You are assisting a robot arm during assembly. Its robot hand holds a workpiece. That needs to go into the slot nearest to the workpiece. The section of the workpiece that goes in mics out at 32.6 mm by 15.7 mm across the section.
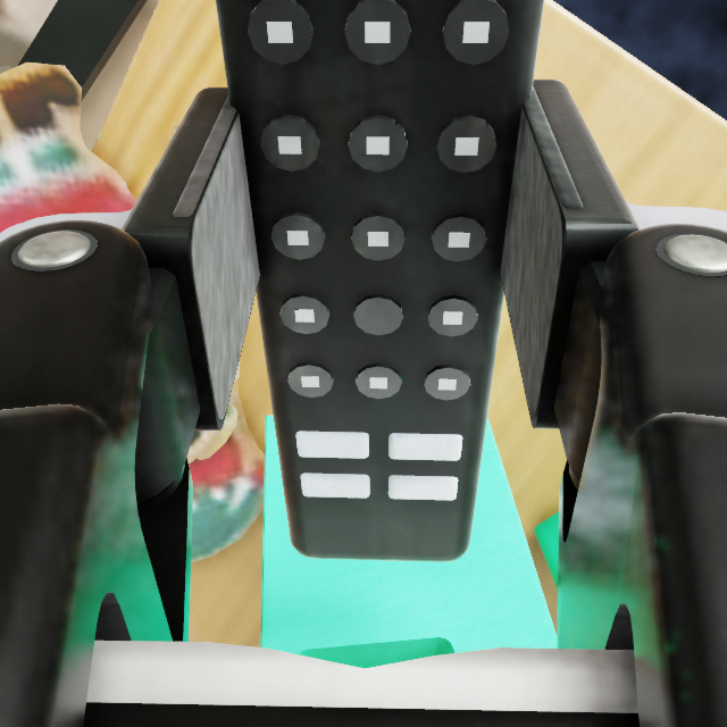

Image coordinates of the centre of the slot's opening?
(376, 679)
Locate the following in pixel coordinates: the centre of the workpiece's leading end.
(380, 530)
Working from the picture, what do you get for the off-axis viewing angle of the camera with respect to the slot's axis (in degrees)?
31
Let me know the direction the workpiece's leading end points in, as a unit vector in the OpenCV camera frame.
[0.02, 0.73, 0.69]
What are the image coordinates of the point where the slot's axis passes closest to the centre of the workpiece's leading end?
(373, 579)
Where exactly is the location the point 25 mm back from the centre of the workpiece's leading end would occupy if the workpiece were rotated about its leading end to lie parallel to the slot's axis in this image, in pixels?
(377, 432)
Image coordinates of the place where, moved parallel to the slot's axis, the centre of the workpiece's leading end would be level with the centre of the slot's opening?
(383, 631)
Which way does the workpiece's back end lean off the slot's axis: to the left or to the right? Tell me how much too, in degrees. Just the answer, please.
1° right
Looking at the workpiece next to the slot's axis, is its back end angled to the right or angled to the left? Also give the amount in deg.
1° right
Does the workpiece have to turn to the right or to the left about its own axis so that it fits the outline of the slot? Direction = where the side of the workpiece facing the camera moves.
Right
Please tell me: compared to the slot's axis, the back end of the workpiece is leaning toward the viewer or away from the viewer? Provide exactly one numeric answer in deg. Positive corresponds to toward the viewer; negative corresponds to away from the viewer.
+6
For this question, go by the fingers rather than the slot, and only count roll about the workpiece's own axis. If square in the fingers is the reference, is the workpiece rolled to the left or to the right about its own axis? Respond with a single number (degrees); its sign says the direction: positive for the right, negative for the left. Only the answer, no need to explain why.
-1
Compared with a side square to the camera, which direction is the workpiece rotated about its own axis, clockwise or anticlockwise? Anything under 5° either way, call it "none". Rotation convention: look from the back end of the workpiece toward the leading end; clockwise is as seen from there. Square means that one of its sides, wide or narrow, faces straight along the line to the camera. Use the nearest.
none
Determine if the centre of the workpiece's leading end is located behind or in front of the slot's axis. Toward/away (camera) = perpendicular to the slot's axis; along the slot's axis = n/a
Behind
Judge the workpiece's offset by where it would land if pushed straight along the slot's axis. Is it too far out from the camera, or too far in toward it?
Too far out from the camera, 11.0 mm.
